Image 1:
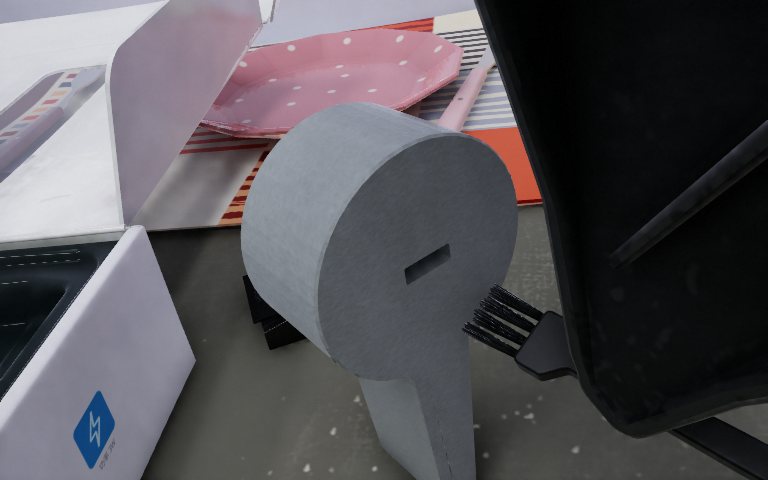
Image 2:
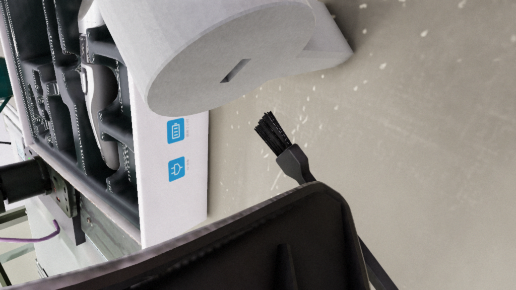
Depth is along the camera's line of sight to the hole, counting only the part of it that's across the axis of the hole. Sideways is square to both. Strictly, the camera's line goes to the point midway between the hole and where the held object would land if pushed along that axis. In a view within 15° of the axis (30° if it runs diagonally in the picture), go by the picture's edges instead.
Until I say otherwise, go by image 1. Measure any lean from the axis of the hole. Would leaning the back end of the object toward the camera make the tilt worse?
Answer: No

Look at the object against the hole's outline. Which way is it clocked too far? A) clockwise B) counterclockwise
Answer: B

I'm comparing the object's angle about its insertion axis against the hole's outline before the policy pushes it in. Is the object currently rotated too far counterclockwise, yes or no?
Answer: Yes.

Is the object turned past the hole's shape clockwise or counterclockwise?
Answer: counterclockwise

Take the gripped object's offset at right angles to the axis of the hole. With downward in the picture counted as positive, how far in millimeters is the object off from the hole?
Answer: +2.6 mm

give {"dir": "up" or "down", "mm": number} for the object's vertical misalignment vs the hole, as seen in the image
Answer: {"dir": "down", "mm": 2.6}

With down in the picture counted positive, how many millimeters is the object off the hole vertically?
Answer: 2.6 mm

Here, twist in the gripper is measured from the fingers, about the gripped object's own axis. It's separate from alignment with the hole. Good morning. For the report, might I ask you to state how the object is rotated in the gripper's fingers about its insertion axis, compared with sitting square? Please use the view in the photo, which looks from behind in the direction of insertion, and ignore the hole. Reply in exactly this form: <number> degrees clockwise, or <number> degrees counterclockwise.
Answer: 25.6 degrees counterclockwise

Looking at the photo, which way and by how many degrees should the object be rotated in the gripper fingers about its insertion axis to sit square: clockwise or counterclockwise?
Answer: clockwise, 25.6°
